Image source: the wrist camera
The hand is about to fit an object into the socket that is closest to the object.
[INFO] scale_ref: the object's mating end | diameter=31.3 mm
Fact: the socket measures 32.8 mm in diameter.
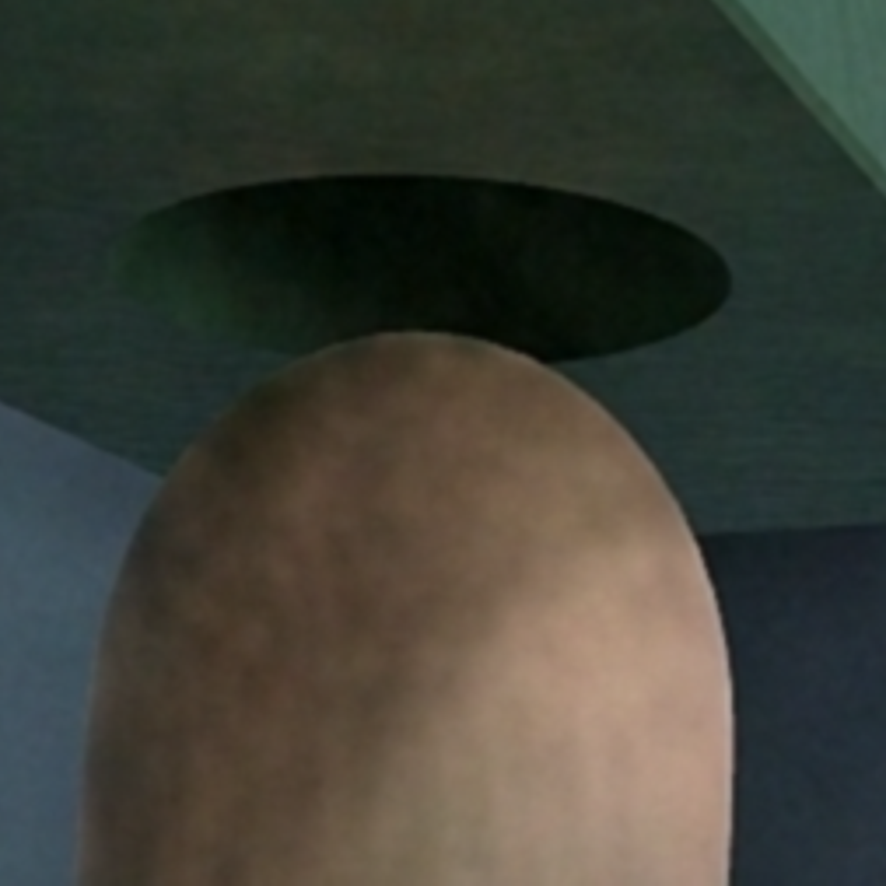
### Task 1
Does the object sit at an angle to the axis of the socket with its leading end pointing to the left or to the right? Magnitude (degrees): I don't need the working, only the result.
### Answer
1 deg right
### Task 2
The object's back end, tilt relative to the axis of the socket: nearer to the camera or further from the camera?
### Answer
further
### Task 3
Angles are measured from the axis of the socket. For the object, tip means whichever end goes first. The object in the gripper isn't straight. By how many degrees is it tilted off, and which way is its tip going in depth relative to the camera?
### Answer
4°, tip toward the camera
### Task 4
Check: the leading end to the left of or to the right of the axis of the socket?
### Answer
right
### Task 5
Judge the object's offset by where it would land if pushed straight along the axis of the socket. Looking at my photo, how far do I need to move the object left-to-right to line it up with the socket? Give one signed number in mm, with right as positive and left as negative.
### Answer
-0.7 mm
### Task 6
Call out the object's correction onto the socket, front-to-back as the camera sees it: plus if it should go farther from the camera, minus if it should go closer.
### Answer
+3.4 mm
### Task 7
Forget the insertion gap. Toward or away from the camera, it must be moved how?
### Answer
Away from the camera
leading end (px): (431, 338)
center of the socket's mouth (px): (418, 281)
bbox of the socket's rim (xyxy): [107, 174, 731, 368]
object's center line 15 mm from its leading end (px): (413, 636)
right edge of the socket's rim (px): (730, 292)
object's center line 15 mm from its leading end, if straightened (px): (421, 634)
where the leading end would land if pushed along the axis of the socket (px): (433, 262)
